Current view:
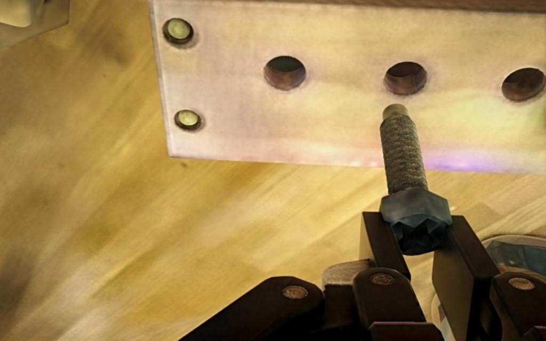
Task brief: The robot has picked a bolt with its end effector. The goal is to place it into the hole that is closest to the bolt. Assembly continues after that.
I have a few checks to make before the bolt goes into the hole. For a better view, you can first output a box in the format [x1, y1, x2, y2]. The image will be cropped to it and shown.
[290, 0, 510, 220]
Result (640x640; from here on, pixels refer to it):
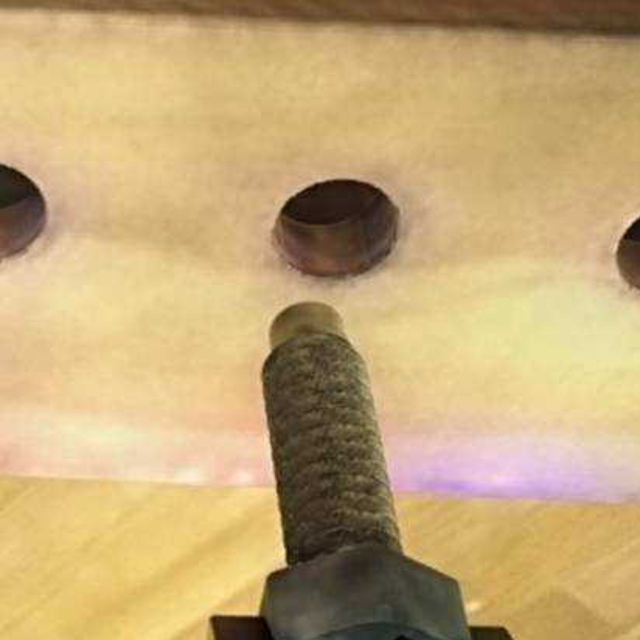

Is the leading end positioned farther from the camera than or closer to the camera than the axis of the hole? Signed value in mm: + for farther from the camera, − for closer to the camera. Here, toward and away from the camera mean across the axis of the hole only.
2.5

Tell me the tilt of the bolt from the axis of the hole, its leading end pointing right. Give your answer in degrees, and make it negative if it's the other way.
-0.3
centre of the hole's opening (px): x=335, y=231
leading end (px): x=305, y=327
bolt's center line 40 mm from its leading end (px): x=349, y=596
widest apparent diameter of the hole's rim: 126 px
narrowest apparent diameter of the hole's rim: 96 px
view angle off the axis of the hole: 38.2 degrees
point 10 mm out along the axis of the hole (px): x=345, y=285
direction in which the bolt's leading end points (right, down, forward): [0.03, -0.72, 0.69]
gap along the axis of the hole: 12.9 mm
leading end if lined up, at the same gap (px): x=348, y=302
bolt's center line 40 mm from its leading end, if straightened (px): x=347, y=594
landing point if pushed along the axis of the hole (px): x=294, y=256
